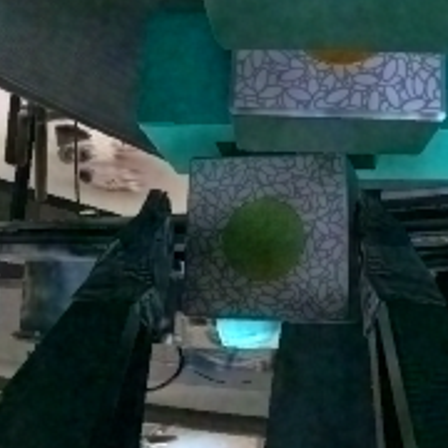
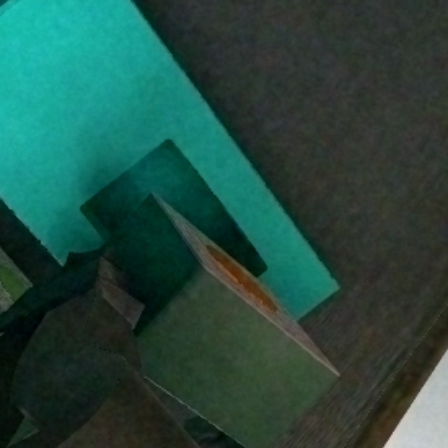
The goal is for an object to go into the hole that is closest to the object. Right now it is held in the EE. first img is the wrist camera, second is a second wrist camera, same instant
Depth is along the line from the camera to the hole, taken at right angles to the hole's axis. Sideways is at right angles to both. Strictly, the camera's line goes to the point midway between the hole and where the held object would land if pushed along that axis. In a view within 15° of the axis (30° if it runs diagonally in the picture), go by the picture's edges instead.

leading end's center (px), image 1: (276, 165)
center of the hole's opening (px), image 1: (300, 156)
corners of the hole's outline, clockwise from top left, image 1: (214, 140), (384, 143), (374, 170), (227, 167)
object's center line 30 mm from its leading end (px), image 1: (273, 291)
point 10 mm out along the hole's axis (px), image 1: (299, 196)
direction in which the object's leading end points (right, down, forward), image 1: [0.02, -0.95, 0.31]
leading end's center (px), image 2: (179, 277)
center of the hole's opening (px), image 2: (177, 239)
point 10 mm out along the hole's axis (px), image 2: (190, 259)
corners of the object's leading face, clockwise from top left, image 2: (150, 189), (270, 288), (205, 357), (81, 264)
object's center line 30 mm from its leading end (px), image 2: (223, 348)
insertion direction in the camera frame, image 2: [-0.22, -0.35, 0.91]
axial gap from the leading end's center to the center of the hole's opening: 3.6 mm
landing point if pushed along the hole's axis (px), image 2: (174, 269)
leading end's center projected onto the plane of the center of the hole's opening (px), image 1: (277, 151)
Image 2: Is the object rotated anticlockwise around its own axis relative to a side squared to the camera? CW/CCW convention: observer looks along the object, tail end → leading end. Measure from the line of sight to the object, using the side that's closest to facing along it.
yes
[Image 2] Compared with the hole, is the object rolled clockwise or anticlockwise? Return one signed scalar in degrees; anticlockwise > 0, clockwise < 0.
11
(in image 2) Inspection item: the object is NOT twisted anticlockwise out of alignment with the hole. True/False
False
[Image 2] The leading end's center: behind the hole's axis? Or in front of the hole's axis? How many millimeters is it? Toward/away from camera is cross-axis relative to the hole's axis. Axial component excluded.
behind, 6.0 mm
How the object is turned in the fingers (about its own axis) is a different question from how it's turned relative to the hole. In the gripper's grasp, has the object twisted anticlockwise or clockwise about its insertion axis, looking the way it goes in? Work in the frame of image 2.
Anticlockwise
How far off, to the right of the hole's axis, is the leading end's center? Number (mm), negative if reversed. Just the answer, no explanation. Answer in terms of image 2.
-3.9
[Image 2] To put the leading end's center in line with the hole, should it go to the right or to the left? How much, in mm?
right, 3.9 mm
